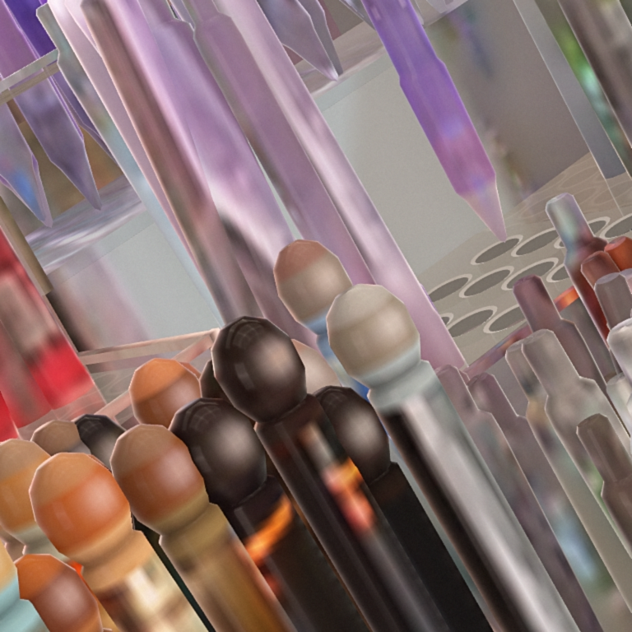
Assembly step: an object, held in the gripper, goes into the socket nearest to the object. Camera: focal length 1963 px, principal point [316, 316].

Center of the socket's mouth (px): [496, 249]
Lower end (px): [505, 242]
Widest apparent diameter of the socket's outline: 50 px
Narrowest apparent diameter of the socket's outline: 11 px
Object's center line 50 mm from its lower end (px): [410, 50]
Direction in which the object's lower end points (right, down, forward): [0.45, 0.86, 0.23]
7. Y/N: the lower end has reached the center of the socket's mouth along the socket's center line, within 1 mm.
Yes
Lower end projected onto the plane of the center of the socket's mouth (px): [506, 245]
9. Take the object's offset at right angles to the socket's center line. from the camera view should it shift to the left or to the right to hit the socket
to the left
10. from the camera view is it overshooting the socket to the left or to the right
to the right
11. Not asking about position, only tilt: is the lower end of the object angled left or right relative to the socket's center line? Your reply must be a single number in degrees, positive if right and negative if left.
-1
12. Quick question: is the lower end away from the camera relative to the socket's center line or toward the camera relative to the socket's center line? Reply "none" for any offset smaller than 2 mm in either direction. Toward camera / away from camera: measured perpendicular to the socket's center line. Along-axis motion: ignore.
none
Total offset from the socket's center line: 2.6 mm
